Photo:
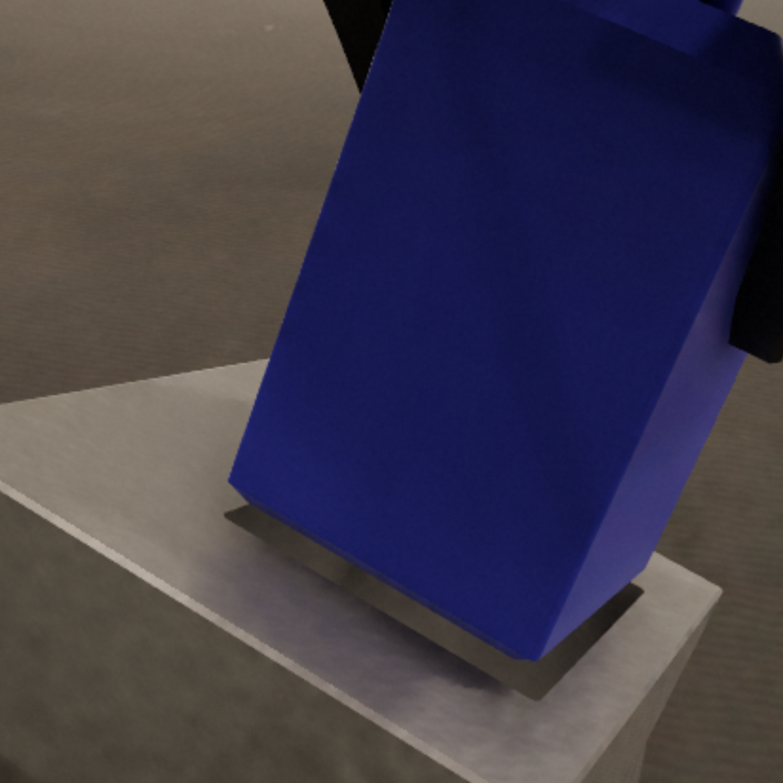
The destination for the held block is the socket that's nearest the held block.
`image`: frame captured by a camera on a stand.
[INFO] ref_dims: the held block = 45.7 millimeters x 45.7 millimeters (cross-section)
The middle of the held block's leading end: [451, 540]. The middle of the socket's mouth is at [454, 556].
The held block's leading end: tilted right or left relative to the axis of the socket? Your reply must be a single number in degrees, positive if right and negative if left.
0

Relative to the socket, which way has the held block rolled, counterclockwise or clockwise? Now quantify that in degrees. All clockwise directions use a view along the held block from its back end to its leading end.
clockwise, 1 degree

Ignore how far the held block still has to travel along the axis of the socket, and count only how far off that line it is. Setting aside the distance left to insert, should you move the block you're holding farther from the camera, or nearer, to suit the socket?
Farther

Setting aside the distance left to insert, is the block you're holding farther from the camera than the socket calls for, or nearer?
Nearer
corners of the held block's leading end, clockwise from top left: [224, 495], [396, 443], [638, 577], [526, 674]
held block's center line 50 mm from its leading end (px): [592, 200]
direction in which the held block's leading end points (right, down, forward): [-0.39, 0.88, 0.29]
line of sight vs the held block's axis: 67 degrees

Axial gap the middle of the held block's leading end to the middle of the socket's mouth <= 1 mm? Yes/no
no
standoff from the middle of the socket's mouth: 3.5 mm
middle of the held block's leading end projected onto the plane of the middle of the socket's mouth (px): [442, 561]
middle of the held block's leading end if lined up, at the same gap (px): [463, 535]
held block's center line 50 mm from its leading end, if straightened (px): [593, 201]
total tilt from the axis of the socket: 1 degree
